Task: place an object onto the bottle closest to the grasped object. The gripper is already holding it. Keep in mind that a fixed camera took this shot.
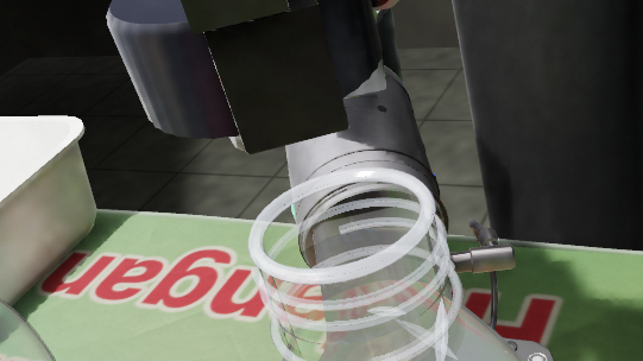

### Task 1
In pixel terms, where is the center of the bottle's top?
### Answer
(339, 215)
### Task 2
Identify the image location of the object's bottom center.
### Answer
(265, 76)
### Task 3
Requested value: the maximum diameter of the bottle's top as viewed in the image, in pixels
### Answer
192
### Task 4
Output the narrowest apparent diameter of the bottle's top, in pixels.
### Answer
101
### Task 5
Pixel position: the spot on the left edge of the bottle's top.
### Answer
(245, 243)
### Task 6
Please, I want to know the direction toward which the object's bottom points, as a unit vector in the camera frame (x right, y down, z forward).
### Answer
[0.20, 0.78, 0.59]
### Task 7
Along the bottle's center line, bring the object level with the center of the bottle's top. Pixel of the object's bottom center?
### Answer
(302, 195)
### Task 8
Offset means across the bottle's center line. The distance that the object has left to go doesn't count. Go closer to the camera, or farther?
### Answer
Closer.
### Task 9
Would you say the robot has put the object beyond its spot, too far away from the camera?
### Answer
Yes
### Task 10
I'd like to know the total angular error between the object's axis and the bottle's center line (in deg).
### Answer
1
